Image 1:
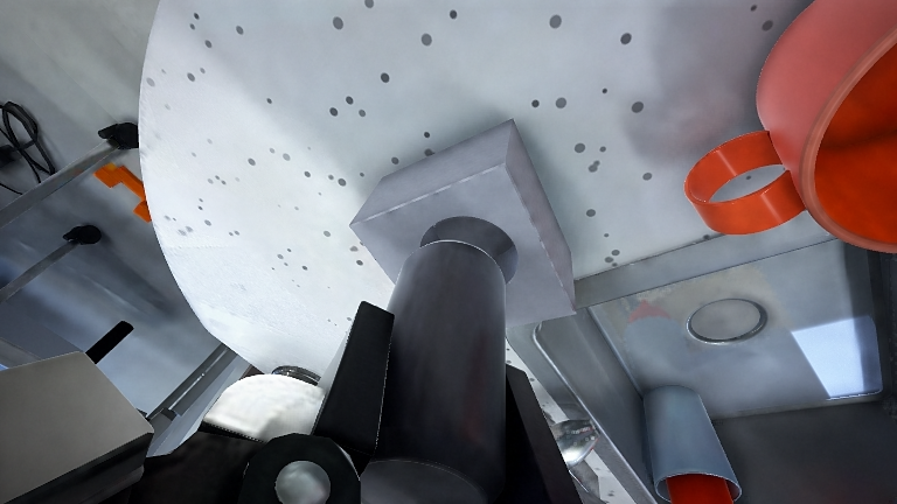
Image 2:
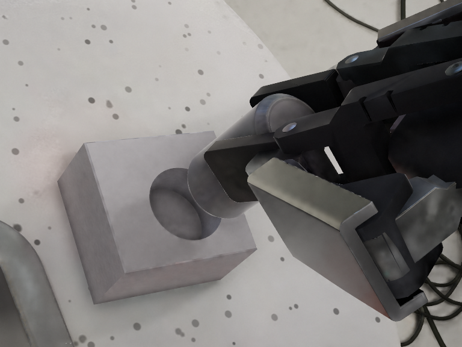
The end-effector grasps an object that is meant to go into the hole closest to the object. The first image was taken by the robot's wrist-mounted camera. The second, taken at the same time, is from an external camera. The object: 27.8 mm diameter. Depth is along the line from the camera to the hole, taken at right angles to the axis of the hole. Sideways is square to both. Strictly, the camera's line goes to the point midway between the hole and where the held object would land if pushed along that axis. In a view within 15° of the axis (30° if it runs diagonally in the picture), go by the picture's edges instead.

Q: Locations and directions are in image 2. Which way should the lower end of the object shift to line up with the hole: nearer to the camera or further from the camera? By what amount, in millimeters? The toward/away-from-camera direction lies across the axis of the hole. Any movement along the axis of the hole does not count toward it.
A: nearer, 4.2 mm
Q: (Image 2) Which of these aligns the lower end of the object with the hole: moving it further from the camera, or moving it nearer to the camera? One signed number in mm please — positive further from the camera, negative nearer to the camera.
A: -4.2
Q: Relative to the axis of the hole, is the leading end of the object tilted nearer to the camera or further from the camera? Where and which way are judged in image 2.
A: further
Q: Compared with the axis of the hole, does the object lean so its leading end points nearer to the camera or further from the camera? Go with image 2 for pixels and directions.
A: further
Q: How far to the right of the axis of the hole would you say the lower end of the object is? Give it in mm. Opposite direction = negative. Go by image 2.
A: 3.6
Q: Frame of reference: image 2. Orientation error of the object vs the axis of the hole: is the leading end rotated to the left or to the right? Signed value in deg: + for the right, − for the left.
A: -5
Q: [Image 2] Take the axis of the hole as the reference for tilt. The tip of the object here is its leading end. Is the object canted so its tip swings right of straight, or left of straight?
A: Left
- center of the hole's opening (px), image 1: (467, 258)
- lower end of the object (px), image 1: (453, 276)
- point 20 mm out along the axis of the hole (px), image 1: (456, 305)
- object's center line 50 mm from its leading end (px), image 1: (419, 466)
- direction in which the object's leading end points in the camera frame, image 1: [0.12, -0.57, 0.81]
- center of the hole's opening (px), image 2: (186, 203)
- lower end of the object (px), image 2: (215, 187)
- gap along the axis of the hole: 14.5 mm
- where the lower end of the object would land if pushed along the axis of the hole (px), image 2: (199, 203)
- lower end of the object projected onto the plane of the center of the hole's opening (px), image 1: (462, 244)
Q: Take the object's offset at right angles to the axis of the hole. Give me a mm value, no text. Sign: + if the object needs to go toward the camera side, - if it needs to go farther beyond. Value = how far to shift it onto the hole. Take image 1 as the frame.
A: -4.8
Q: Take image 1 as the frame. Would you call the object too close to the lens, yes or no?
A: Yes
